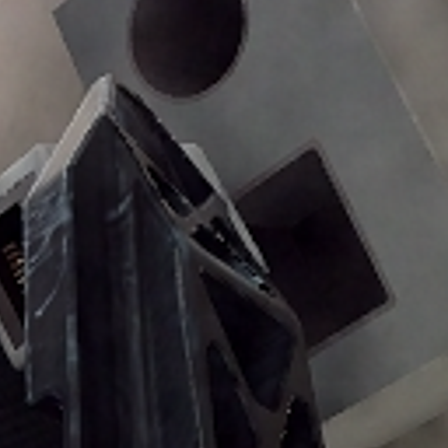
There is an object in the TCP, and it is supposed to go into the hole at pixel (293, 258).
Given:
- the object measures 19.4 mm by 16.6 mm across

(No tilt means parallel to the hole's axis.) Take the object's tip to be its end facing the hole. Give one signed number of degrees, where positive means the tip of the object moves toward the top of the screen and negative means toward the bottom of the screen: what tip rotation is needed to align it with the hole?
-5
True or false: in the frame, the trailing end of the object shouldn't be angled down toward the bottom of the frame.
True
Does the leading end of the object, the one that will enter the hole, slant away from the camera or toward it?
away
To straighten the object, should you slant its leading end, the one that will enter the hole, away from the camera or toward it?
toward
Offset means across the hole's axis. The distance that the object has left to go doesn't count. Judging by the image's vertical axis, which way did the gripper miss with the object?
Up
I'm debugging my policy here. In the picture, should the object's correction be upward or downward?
Downward
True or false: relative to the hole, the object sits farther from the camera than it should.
True
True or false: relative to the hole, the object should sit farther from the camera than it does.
False
